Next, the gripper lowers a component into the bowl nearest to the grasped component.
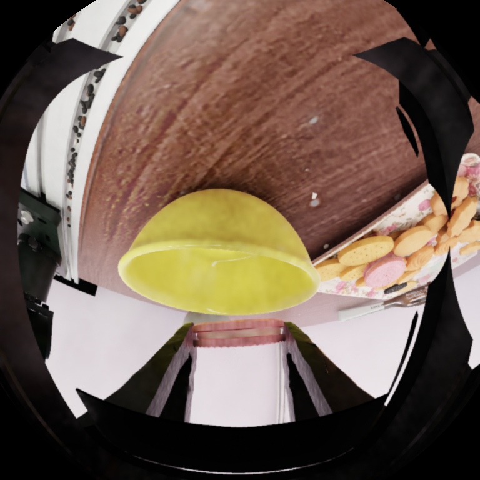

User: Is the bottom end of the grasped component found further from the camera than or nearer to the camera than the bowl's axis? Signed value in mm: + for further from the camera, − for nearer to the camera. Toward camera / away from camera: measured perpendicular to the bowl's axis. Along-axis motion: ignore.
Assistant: -7.5

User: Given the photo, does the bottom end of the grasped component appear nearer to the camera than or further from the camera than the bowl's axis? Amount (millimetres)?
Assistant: 7.5 mm nearer

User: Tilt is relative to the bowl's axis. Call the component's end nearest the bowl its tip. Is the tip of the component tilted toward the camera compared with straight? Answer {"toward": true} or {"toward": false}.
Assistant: {"toward": true}

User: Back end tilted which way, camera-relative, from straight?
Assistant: Away from the camera.

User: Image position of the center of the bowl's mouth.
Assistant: (217, 297)

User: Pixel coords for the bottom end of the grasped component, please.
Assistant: (238, 324)

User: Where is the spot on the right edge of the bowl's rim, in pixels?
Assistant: (307, 298)

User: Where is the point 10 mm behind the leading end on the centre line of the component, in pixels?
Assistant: (239, 343)

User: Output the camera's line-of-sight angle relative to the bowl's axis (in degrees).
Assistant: 74.2

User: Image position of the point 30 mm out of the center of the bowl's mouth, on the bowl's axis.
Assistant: (214, 347)

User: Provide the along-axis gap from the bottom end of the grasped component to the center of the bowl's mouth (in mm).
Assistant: 17.0

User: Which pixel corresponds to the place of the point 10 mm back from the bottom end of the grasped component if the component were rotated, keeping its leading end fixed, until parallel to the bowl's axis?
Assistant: (237, 343)

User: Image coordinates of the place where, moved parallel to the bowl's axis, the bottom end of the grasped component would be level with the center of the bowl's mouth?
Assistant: (238, 294)
